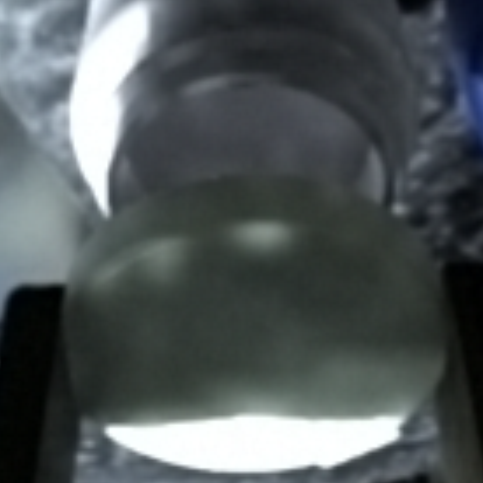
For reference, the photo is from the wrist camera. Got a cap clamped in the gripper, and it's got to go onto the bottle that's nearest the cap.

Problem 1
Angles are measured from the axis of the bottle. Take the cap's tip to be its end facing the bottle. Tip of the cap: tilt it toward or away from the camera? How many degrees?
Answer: Away, 4°
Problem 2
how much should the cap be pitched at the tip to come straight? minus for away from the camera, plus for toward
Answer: -4°
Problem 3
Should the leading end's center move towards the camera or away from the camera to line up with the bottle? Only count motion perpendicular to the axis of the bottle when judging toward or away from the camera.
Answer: towards
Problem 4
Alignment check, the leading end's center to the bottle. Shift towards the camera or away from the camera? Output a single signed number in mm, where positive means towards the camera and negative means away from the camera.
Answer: 1.6
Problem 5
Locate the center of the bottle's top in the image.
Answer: (250, 197)
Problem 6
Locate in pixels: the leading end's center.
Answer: (251, 312)
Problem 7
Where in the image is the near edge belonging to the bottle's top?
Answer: (246, 71)
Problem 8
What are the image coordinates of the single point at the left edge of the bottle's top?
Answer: (104, 202)
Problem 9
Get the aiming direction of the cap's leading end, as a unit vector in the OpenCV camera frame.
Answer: [-0.03, -0.72, 0.69]
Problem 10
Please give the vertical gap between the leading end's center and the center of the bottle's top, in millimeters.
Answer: 19.0 mm
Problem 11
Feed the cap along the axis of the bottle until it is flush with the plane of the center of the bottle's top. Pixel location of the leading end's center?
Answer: (248, 207)
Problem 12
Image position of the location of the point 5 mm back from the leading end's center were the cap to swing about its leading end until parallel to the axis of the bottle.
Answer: (252, 344)
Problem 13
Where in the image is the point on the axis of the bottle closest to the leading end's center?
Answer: (253, 302)
